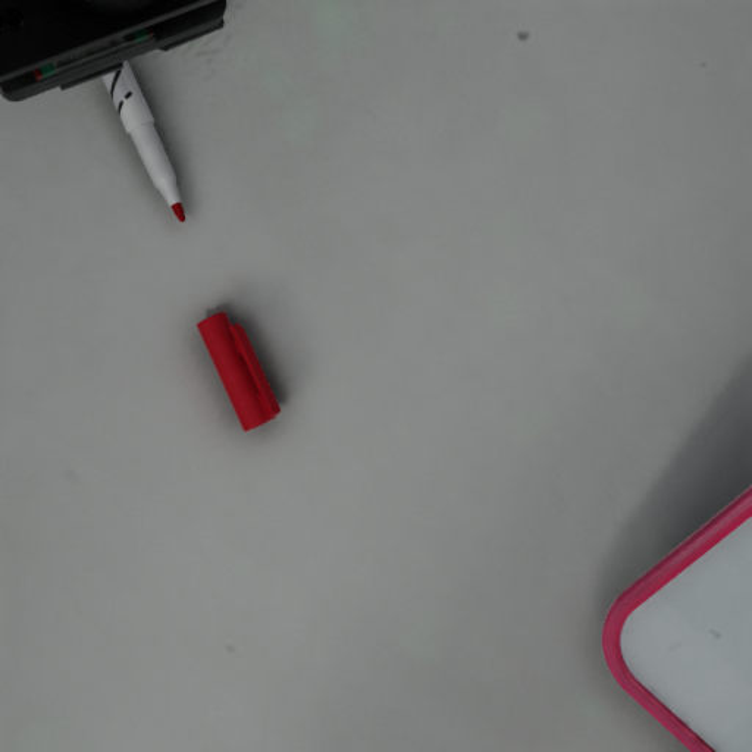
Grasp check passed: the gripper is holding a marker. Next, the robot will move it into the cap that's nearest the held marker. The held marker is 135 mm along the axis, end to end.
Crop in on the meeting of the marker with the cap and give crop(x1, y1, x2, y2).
crop(50, 70, 320, 340)
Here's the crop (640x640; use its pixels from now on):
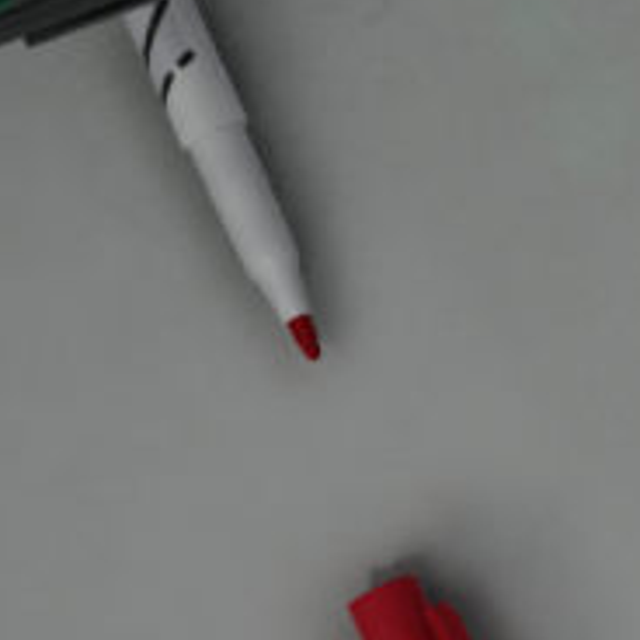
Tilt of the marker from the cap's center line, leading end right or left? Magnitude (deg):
left, 1°
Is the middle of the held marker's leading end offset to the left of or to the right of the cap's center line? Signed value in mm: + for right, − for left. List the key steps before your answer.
Leading end at (316, 360), cap at (380, 589)
Gap along the axis ≈ 34.2 mm
Pushed straight in, it lands at (417, 575)
Its miss has a component of 39.4 px right
Scale that way ≈ 7.0 px/mm
Offset = 39.4 / 7.0 = 5.6 mm
=> 5.6
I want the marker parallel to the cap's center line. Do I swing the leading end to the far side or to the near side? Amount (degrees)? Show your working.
Leading end at (316, 360)
50 mm back along its center line: (173, 42)
If it were straight, that would be at (169, 47)
The difference has a component of 3.7 px to the near side
At about 1.92 px/mm, that's 3.7 / 1.92 = 1.9 mm
Its back end leans asin(1.9 / 50) = 2° that way, so its leading end points to the far side
=> near side, 2°
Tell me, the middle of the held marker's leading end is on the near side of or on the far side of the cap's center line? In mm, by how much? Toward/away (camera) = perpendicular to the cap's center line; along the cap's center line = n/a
Can't tell exactly from this view: probably between 1.0 mm to the near side and 17.0 mm to the far side. A closer look or another angle would help.
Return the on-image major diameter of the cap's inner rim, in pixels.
65 px
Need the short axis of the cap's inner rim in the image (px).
7 px
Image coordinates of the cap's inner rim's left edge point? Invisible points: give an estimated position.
(350, 603)
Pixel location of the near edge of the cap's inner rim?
(379, 586)
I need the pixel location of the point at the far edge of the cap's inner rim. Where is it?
(382, 593)
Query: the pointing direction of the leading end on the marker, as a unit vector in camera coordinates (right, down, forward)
[0.41, 0.91, 0.01]
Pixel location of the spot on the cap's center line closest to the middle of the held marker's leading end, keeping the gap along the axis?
(279, 373)
